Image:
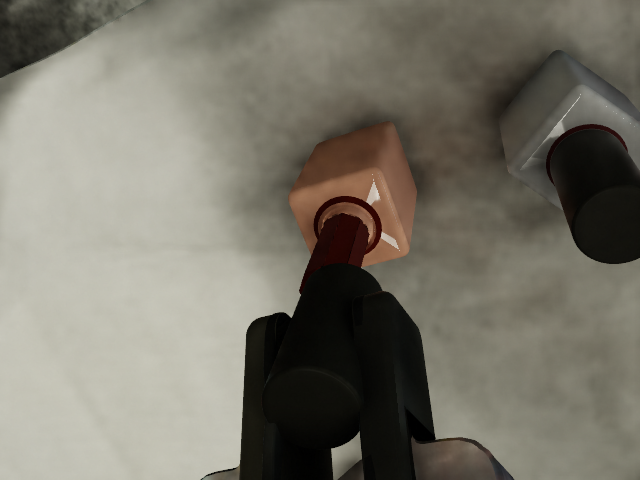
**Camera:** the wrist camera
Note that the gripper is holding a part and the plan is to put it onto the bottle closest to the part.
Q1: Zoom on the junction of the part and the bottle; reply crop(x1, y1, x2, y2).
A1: crop(190, 140, 480, 430)
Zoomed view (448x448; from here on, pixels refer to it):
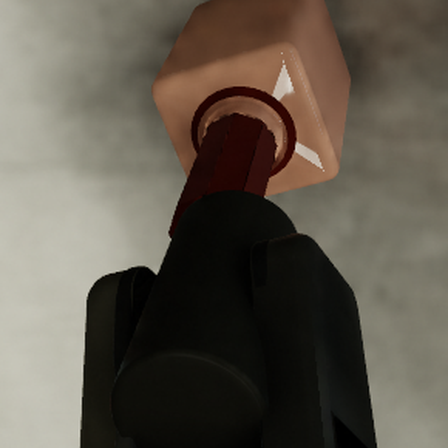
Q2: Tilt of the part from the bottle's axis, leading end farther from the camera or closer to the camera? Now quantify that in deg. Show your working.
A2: Leading end at (237, 245)
30 mm back along its center line: (196, 389)
If it were straight, that would be at (196, 393)
The difference has a component of 3.2 px closer to the camera
At about 7.18 px/mm, that's 3.2 / 7.18 = 0.4 mm
Its rear end leans asin(0.4 / 30) = 1° that way, so its leading end points farther from the camera
Answer: Farther, 1 degree
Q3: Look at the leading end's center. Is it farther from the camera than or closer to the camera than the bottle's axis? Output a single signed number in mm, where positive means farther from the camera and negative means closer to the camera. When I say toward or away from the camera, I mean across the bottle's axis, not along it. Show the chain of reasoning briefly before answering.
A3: Leading end at (237, 245), bottle at (211, 232)
Gap along the axis ≈ 10.5 mm
Pushed straight on, it lands at (248, 206)
Its miss has a component of 36.1 px closer to the camera
Scale that way ≈ 5.95 px/mm
Offset = 36.1 / 5.95 = 6.1 mm
Answer: -6.1
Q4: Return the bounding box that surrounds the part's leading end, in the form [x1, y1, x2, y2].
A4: [175, 189, 300, 298]
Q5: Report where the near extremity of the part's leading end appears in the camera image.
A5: (253, 192)
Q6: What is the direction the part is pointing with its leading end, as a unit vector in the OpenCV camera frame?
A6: [0.18, -0.44, 0.88]
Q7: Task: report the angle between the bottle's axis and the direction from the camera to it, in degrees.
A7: 33 degrees
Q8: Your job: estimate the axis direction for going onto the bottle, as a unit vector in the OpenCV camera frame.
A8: [0.18, -0.45, 0.87]
